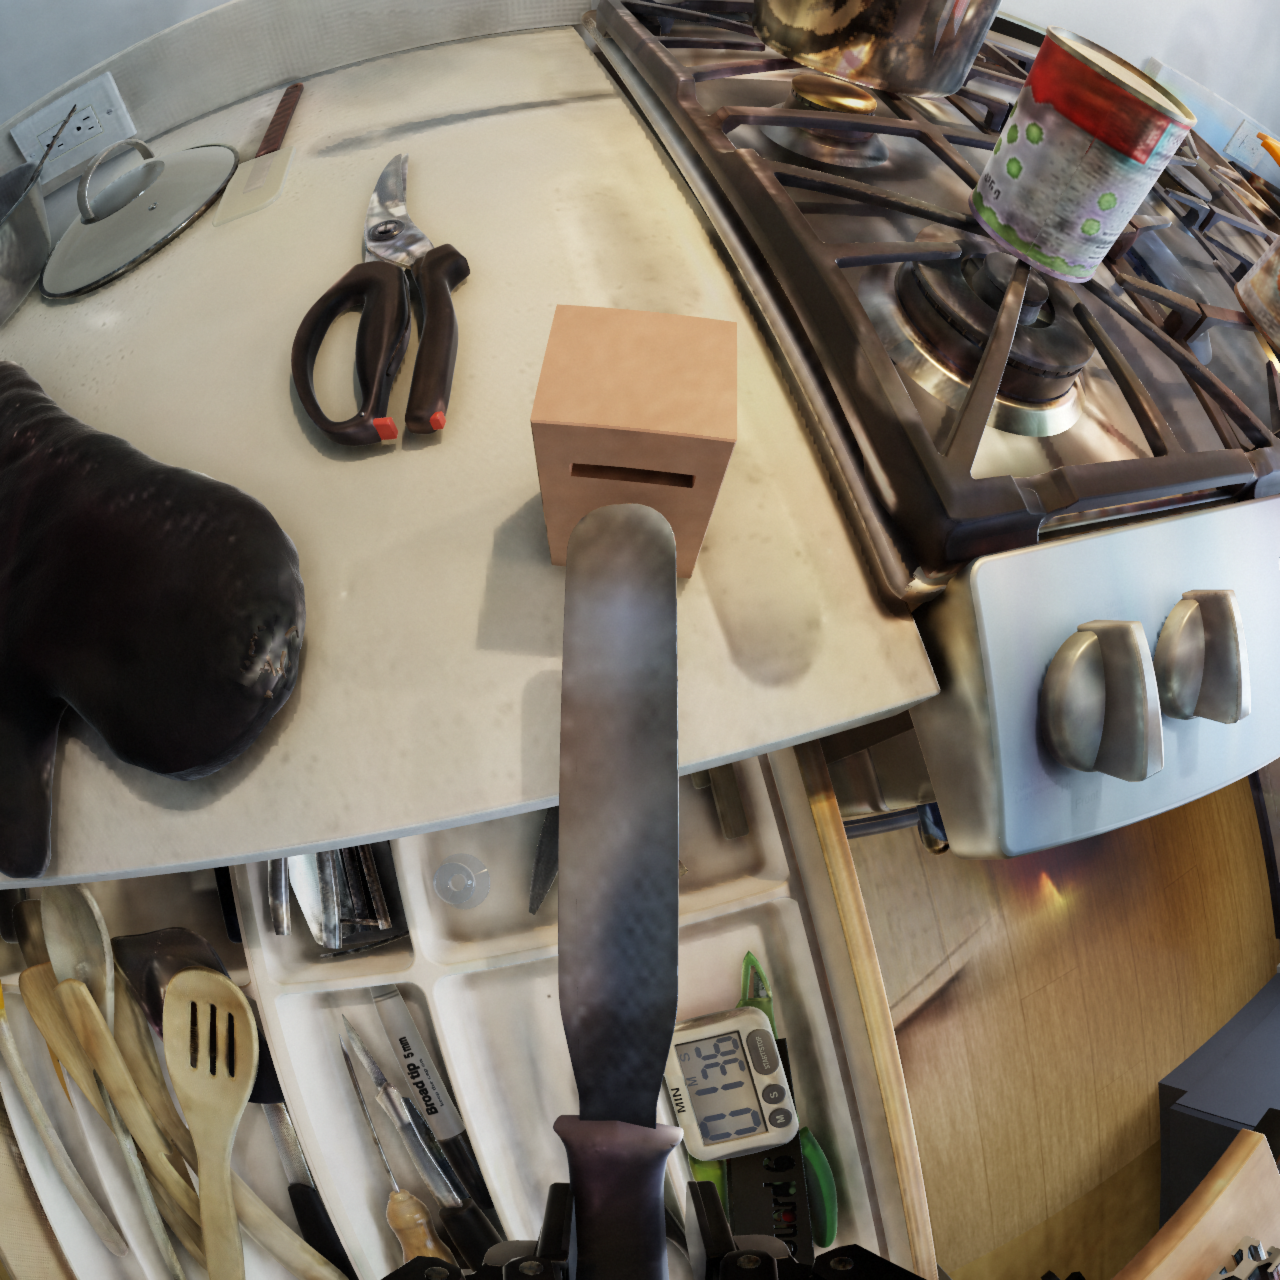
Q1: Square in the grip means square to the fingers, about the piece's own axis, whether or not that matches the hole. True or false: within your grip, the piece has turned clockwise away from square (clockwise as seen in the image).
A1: False
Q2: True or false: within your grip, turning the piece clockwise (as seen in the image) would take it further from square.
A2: False
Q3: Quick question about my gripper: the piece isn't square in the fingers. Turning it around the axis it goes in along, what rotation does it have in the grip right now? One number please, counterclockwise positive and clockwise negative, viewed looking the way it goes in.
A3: 13°
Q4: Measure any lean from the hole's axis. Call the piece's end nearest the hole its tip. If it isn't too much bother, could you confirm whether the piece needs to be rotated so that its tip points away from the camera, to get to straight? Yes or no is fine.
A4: Yes
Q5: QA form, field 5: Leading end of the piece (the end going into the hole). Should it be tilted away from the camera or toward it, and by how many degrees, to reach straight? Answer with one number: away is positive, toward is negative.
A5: 8°
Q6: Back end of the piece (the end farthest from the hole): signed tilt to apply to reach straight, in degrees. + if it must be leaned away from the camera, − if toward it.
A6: -8°
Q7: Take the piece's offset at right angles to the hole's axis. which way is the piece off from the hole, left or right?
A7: left
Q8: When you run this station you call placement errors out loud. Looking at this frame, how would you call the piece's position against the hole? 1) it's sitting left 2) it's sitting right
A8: 1
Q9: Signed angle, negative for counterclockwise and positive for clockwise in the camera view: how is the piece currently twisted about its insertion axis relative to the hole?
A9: -14°
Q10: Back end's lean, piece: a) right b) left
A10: a
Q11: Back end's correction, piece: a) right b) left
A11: b
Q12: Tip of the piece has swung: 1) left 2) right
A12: 1
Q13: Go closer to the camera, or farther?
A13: Farther.
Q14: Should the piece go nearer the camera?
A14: No
